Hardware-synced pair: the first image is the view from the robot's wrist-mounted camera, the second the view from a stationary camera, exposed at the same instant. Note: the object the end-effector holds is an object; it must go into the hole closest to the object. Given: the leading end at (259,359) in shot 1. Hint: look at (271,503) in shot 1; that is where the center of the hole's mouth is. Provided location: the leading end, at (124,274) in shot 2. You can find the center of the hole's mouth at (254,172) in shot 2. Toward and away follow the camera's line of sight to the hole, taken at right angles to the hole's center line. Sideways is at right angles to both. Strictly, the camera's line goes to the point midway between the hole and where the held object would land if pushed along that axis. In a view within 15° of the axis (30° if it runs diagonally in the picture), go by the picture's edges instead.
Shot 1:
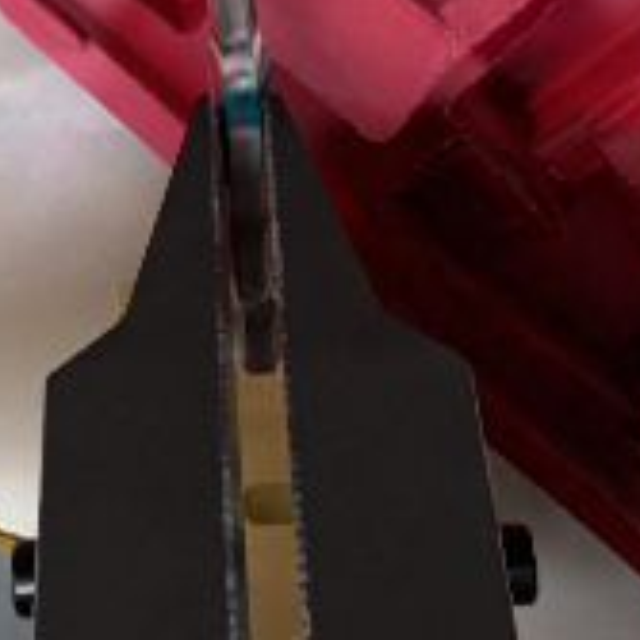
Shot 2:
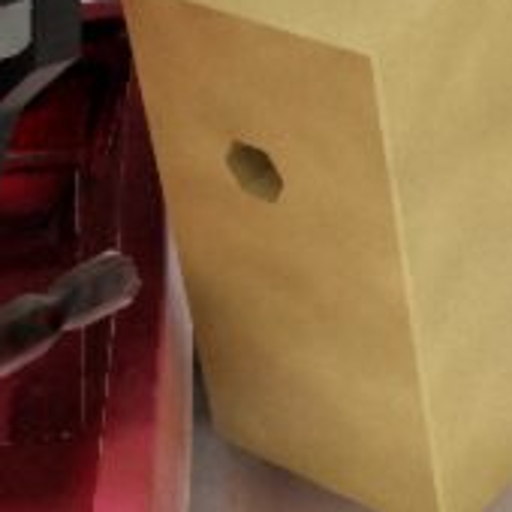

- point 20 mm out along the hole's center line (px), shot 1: (258,338)
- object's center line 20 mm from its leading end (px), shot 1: (251,212)
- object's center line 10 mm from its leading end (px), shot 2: (42,316)
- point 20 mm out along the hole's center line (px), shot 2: (110,291)
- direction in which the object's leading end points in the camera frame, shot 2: [0.72, -0.31, 0.62]
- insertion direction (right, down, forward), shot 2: [0.68, -0.51, 0.52]
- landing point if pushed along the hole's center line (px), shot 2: (253,168)
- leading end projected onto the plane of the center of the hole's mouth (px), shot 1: (271,506)
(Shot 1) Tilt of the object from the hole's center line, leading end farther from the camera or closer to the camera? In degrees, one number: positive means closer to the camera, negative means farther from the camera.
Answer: -13
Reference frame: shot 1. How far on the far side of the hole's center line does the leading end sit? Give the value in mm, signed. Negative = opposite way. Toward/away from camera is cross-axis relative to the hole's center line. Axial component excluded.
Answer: 0
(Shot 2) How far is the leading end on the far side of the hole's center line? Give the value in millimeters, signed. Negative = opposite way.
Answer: 0
